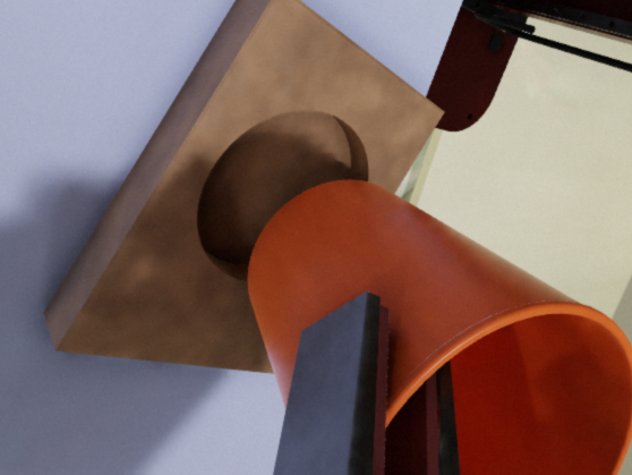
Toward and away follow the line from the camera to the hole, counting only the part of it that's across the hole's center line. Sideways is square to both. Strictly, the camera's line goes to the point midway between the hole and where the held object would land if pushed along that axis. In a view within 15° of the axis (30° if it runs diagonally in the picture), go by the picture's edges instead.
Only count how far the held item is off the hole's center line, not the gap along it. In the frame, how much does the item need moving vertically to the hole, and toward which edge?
6 mm, toward the top edge

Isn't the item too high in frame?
No

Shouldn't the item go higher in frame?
Yes

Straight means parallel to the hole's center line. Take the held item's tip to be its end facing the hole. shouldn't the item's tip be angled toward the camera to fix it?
yes

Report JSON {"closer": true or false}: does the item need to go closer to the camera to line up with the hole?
{"closer": true}
